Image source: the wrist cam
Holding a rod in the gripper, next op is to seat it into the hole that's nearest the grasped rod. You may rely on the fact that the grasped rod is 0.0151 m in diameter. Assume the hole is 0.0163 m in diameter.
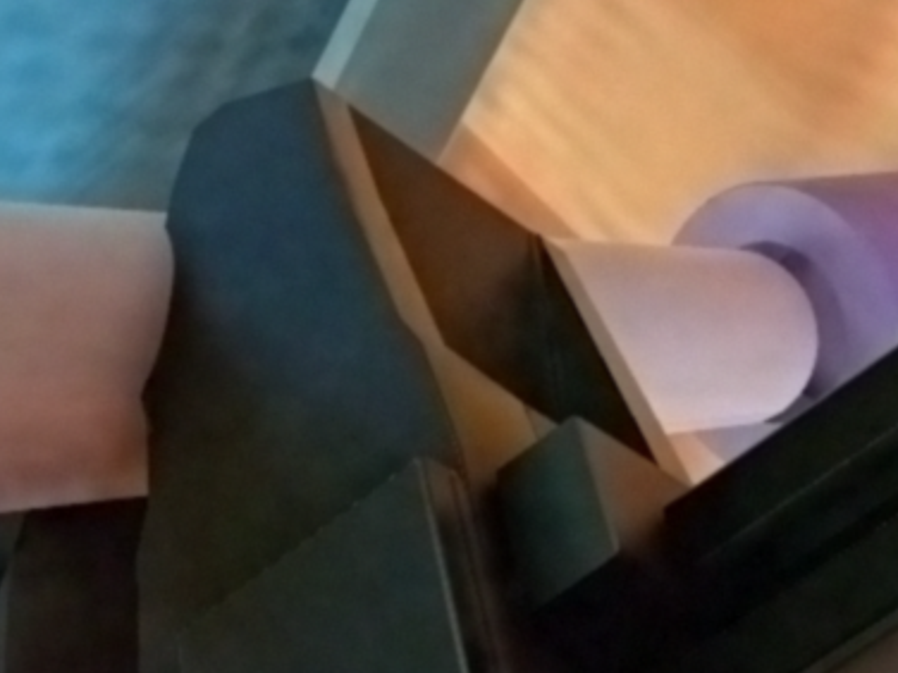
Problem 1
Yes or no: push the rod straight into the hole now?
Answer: No. Tilt the rod's rear end 3 degrees toward the bottom of the picture and 14 degrees further from the camera, pivoting on its leading end. Then push it straight in.
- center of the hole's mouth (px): (769, 331)
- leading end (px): (738, 336)
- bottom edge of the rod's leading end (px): (753, 423)
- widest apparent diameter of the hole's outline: 184 px
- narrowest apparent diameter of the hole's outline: 146 px
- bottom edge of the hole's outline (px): (786, 423)
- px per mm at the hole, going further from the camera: 9.0
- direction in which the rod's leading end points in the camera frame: [0.48, 0.19, 0.86]
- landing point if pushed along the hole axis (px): (772, 330)
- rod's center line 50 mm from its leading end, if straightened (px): (340, 402)
